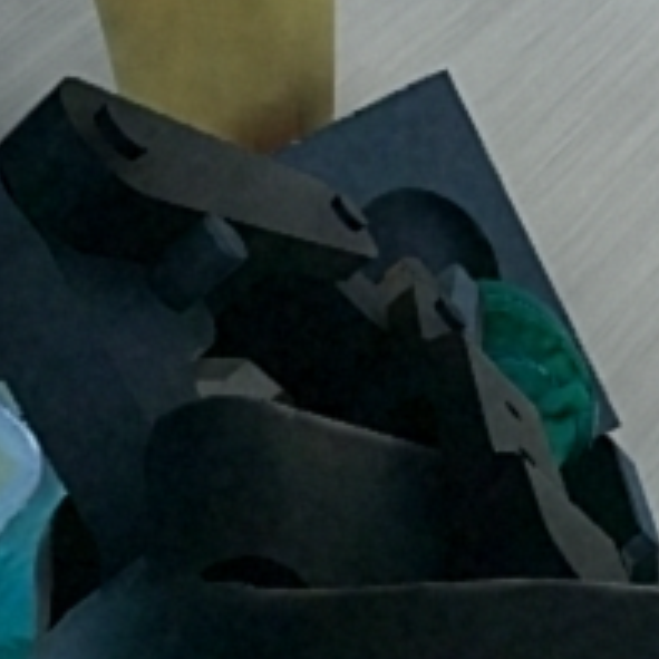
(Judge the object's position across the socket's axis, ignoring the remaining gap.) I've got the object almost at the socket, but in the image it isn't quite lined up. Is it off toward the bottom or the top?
bottom

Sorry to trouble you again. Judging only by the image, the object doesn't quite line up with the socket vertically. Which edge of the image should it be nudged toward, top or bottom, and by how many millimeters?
Top, 12.6 mm

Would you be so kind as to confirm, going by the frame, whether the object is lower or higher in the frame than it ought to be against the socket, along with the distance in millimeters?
Lower, 12.6 mm

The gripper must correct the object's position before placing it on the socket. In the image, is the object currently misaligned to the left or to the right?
To the right

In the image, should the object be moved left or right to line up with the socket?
Left
